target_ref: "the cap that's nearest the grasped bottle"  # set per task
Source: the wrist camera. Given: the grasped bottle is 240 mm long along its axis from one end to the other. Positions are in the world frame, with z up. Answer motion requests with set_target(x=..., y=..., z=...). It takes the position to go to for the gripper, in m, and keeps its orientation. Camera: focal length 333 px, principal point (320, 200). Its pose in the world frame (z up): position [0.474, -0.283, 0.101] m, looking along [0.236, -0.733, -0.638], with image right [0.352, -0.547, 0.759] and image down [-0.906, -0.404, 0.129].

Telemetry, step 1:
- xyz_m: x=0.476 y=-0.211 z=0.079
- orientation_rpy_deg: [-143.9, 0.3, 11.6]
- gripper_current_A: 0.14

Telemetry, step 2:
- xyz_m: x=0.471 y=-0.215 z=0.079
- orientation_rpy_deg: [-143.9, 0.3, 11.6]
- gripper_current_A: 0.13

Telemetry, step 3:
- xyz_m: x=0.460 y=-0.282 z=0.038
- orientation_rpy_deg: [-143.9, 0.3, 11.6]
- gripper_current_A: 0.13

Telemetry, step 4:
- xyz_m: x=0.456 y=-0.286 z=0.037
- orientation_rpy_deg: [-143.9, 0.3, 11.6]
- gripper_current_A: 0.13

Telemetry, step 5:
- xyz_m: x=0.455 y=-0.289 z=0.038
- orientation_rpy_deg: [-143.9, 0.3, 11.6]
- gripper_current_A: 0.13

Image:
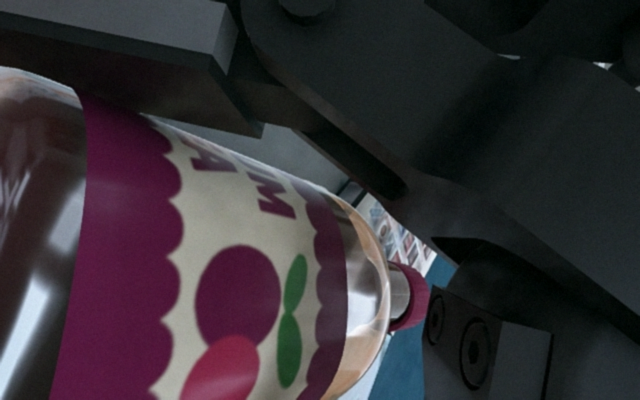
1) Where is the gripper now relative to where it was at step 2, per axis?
x=-0.016 y=-0.074 z=-0.041
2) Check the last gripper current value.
0.13 A
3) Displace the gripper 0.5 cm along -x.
set_target(x=0.450, y=-0.289, z=0.038)
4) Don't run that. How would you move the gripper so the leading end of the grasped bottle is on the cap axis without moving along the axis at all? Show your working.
Now at x=0.455 y=-0.289 z=0.038
Move by x=-0.002 y=-0.001 z=-0.002
x: 0.455 - 0.002 = 0.453
y: -0.289 - 0.001 = -0.290
z: 0.038 - 0.002 = 0.036
Answer: set_target(x=0.453, y=-0.290, z=0.036)
